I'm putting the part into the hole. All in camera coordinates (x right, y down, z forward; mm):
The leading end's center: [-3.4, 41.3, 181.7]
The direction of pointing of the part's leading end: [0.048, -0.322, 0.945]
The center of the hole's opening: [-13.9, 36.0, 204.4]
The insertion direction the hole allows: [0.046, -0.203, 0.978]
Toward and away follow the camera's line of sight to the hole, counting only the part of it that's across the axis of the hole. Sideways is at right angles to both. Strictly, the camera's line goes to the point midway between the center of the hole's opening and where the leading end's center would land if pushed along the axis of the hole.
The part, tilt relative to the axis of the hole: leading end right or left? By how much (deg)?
left, 1 degree
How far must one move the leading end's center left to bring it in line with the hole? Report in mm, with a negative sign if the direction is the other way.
11
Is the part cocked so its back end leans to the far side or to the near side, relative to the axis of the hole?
far side
